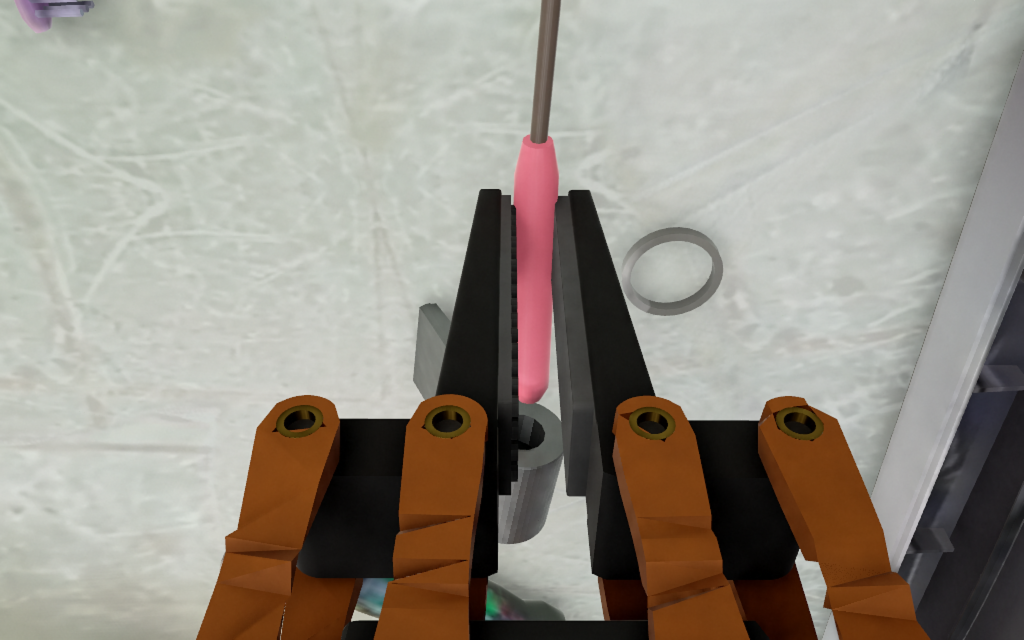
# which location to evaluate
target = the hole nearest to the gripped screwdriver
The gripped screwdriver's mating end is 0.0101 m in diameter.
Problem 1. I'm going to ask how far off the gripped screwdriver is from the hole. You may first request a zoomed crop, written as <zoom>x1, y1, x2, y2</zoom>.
<zoom>400, 270, 620, 490</zoom>
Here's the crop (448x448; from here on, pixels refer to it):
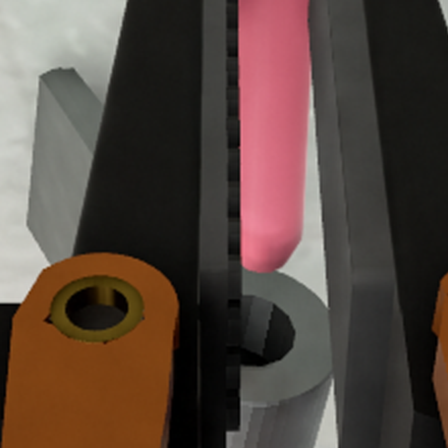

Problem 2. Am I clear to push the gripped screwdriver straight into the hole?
No. Tilt the gripped screwdriver's tail end 6° right and 5° away from the camera, pivoting on its leading end. Move the gripped screwdriver 1.7 mm toward the camera. Then guide it straight in.
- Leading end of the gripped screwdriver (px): (262, 252)
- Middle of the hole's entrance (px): (246, 329)
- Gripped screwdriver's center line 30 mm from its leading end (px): (274, 71)
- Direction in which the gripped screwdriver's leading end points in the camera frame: [-0.03, 0.74, 0.67]
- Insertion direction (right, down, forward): [-0.14, 0.78, 0.61]
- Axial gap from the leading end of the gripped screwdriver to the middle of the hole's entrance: 12.2 mm
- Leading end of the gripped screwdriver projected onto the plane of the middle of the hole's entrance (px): (247, 319)
